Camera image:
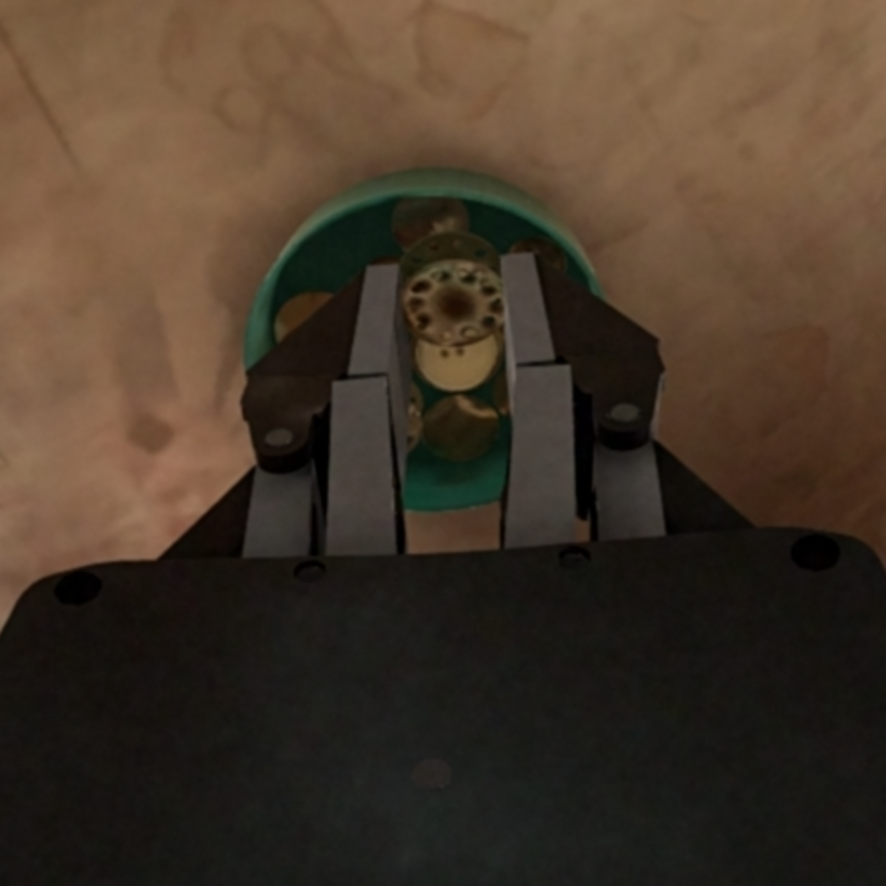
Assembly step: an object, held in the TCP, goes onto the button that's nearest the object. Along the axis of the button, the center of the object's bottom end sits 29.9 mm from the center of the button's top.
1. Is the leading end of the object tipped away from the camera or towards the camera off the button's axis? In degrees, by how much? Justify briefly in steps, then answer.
If it were straight, the object would be seen about 23° from end-on
It's seen about 35° from end-on
Its back end leans 35 - 23 = 12° away from the camera, so its leading end points towards the camera
Answer: 12° towards
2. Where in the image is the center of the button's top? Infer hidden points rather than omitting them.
(430, 225)
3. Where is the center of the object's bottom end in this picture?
(451, 274)
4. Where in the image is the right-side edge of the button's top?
(469, 225)
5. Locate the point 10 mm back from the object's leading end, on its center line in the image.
(451, 304)
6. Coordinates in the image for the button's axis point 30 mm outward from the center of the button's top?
(428, 276)
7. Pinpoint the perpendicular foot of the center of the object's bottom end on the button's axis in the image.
(428, 276)
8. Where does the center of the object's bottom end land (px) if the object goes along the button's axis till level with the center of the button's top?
(449, 223)
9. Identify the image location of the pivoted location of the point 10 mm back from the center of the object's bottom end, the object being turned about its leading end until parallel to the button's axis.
(451, 294)
